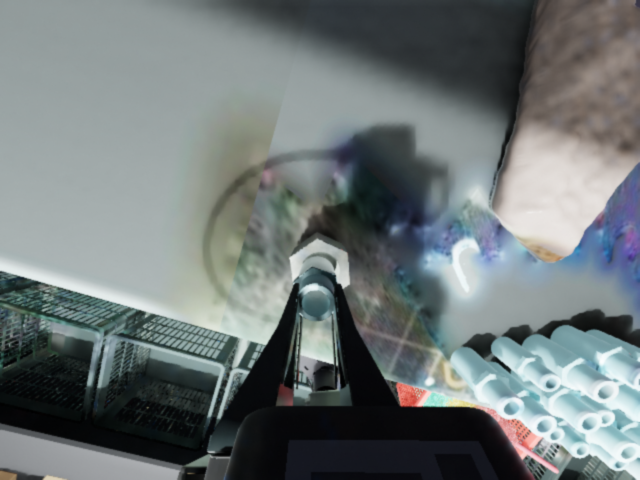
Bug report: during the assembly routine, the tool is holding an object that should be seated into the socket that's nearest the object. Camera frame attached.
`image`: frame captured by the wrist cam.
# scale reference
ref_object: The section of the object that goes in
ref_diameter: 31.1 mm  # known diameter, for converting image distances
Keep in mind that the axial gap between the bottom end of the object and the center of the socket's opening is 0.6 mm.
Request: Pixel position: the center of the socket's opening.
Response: (320, 271)

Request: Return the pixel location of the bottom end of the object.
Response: (317, 272)

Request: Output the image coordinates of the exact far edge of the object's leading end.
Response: (317, 288)

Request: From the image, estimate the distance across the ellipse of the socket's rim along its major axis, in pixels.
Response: 39 px

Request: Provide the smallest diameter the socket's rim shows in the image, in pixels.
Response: 37 px

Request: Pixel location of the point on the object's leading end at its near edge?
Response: (316, 256)

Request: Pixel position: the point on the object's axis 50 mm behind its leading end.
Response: (316, 296)

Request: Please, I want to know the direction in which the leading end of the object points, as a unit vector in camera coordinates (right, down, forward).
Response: [0.00, -0.15, 0.99]

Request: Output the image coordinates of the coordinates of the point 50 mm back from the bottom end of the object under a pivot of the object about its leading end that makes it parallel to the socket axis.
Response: (317, 296)

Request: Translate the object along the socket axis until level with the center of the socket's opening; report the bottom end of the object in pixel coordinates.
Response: (317, 272)

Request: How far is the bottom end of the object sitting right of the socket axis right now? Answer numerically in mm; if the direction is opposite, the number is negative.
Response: -3
